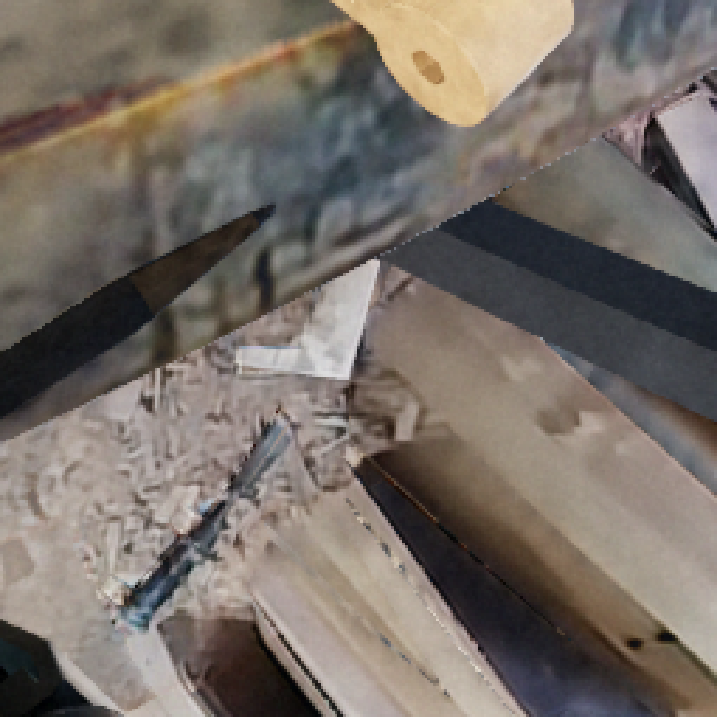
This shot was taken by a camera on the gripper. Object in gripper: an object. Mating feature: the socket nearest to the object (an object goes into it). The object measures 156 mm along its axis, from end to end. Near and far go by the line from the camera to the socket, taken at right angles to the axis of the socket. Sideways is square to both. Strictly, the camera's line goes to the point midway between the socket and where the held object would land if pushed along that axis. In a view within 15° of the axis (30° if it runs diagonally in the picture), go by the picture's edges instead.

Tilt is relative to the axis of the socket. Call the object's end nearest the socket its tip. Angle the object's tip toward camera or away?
away

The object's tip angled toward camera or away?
toward

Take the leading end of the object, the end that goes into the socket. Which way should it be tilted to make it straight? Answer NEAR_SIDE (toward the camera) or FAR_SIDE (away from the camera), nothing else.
FAR_SIDE

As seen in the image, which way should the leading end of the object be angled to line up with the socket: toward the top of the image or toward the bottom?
top

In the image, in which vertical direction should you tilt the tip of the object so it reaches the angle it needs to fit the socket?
Up

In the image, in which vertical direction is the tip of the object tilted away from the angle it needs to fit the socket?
Down
